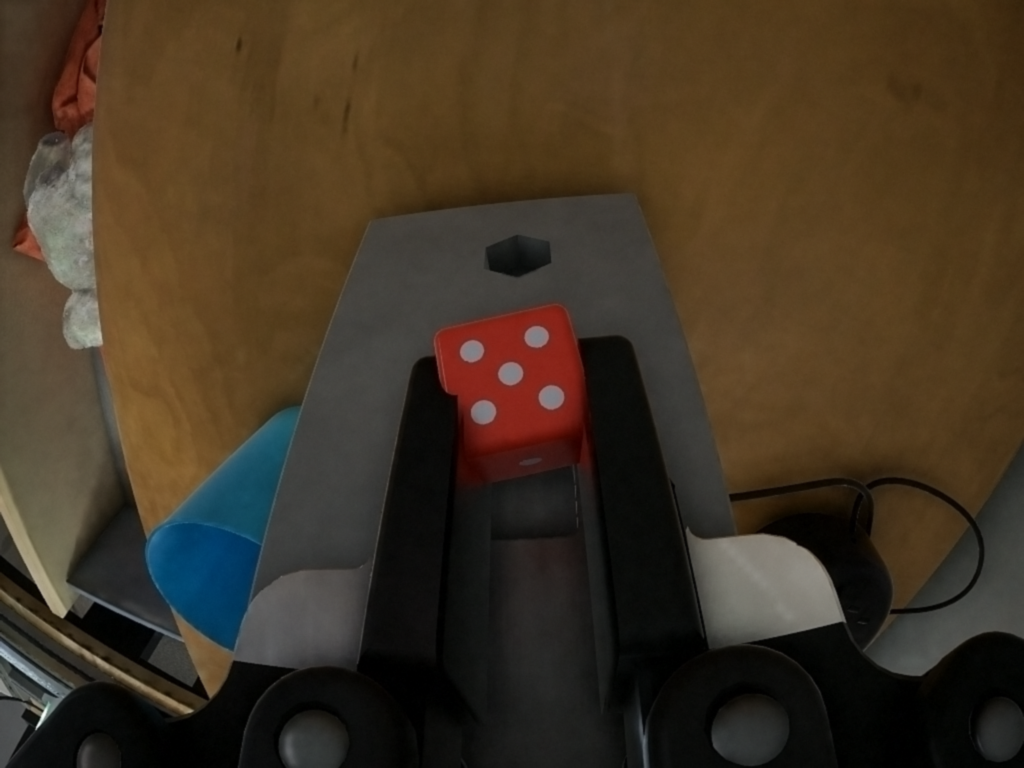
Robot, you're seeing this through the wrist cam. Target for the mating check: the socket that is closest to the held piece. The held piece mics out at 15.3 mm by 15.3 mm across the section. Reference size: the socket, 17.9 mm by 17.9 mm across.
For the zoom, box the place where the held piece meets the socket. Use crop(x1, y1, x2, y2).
crop(330, 180, 760, 610)
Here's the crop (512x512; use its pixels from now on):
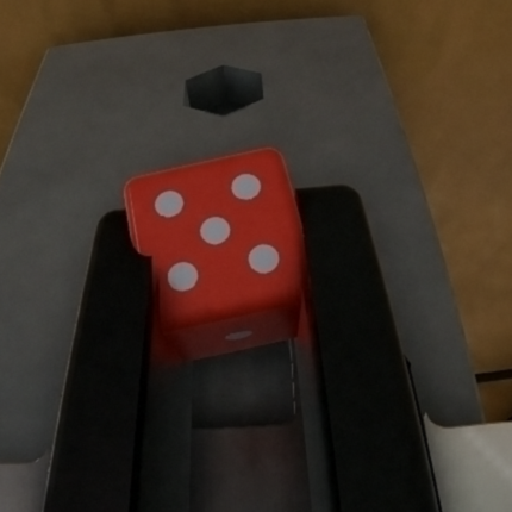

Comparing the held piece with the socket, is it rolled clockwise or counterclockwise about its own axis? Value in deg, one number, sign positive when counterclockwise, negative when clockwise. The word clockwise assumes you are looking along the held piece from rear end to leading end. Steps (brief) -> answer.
Across its leading end, its midline runs from (160, 300) to (296, 270)
Matched to the socket, that would run from (159, 289) to (298, 281)
So it's rolled about 10° counterclockwise
=> 10

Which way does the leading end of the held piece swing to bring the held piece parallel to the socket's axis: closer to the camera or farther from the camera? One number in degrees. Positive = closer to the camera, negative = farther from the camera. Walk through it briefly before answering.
If it were straight, the held piece would be seen about 38° from end-on
It's seen about 19° from end-on
Its rear end leans 38 - 19 = 19° closer to the camera, so its leading end points farther from the camera
=> 19

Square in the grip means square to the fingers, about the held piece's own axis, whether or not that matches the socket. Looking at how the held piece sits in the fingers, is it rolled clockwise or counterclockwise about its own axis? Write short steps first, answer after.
Across its leading end, its midline runs from (160, 300) to (296, 270)
Square in the fingers, that would run from (159, 290) to (298, 279)
So it's rolled about 8° counterclockwise
=> Counterclockwise

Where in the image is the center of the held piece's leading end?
(228, 285)

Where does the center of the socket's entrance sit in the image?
(223, 365)

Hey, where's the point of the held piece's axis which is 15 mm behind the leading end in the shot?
(215, 231)

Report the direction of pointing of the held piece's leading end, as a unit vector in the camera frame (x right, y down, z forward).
[0.09, 0.37, 0.92]

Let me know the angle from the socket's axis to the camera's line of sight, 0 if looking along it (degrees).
31°

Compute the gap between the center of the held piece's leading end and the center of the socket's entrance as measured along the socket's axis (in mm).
16.5 mm

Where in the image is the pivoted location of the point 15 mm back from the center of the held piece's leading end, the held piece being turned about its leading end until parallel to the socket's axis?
(211, 185)

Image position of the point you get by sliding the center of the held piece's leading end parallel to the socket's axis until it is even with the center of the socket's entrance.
(241, 363)
